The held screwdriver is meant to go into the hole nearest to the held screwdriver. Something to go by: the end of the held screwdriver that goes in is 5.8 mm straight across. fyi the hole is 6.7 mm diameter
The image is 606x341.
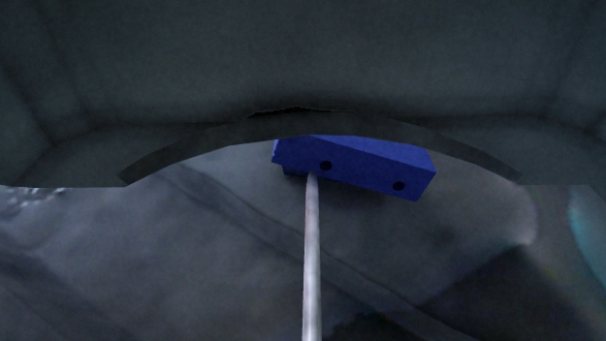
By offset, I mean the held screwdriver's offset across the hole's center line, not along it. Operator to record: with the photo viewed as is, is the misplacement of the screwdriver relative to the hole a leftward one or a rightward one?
Leftward
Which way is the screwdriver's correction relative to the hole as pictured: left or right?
Right
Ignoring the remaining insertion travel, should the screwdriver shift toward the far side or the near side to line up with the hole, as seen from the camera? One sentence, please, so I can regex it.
It should shift toward the far side.
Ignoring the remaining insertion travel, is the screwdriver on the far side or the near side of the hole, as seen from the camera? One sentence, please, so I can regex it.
It is on the near side.
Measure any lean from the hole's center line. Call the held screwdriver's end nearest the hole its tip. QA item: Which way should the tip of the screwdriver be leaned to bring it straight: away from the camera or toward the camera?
The tip should be leaned 4° toward the camera.
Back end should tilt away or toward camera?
away
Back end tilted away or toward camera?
toward
